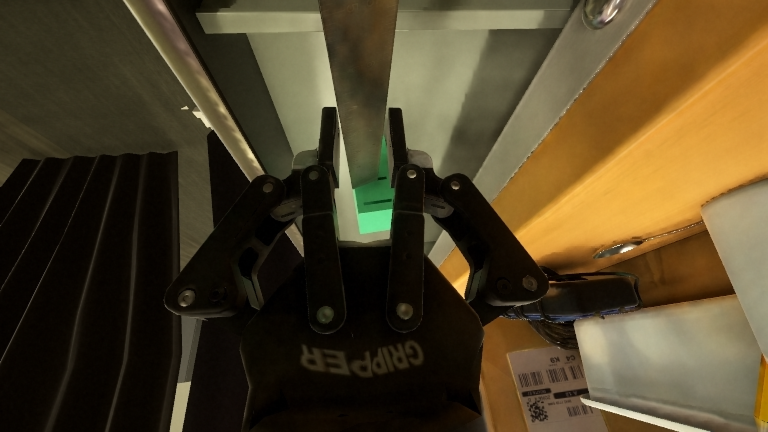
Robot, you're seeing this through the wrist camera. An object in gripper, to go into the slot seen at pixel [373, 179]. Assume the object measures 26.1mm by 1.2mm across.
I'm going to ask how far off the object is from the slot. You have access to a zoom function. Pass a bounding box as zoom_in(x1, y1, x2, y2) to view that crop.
zoom_in(290, 90, 470, 270)
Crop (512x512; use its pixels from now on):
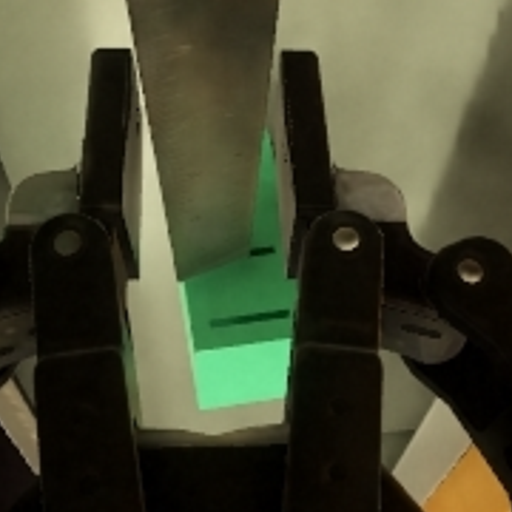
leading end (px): [213, 268]
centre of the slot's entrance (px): [236, 254]
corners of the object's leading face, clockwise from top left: [176, 280], [248, 252], [249, 255], [178, 283]
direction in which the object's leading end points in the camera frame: [-0.06, 0.20, 0.98]
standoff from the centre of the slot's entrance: 1.11 cm
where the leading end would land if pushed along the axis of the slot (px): [213, 285]

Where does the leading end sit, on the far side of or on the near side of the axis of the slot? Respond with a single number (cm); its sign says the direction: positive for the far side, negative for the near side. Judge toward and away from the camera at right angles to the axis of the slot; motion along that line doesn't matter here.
-1.32

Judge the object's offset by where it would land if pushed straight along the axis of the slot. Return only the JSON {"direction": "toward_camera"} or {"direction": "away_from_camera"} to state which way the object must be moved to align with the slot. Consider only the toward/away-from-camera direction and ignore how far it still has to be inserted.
{"direction": "away_from_camera"}

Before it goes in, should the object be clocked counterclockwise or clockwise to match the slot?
clockwise

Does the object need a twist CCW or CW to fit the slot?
It needs a 13° twist CW.

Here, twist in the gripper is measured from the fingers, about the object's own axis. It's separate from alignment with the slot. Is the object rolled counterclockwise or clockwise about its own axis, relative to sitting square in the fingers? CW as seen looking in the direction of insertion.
counterclockwise

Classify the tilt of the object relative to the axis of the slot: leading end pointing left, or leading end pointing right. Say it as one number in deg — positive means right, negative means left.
0

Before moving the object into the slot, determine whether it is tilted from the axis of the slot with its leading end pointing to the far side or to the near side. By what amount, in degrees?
far side, 16°

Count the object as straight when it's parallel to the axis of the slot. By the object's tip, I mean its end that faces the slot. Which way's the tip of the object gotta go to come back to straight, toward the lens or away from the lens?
Toward
